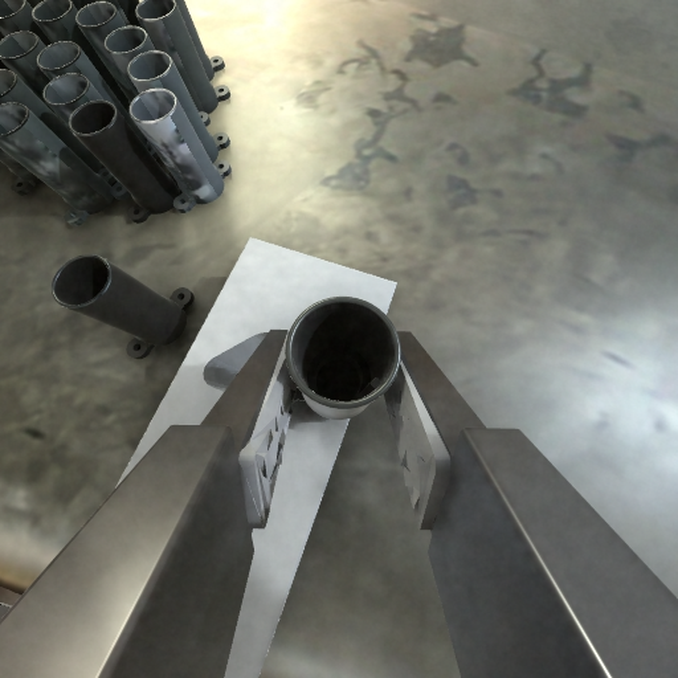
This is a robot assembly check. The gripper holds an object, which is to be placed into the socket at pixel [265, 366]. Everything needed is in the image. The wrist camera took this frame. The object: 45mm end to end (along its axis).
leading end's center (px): [337, 383]
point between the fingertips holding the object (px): [340, 359]
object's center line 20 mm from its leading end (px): [339, 372]
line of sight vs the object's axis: 8°
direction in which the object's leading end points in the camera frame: [-0.03, 0.29, 0.96]
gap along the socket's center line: 3.8 mm
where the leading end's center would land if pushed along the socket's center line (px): [338, 384]
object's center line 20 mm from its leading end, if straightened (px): [334, 373]
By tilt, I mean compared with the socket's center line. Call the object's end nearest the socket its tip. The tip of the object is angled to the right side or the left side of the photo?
It is angled to the left side.
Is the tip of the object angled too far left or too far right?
Too far left
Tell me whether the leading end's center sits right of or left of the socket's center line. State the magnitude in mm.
26.4 mm right
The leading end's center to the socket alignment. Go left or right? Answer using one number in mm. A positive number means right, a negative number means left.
-26.4
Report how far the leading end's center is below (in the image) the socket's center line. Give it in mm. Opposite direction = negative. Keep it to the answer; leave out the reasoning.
6.5
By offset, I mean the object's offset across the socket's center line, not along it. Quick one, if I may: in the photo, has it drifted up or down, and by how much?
Down, 6.5 mm
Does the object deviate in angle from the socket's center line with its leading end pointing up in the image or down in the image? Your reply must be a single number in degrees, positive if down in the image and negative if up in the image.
0
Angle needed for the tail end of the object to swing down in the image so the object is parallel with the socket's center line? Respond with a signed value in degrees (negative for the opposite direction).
0
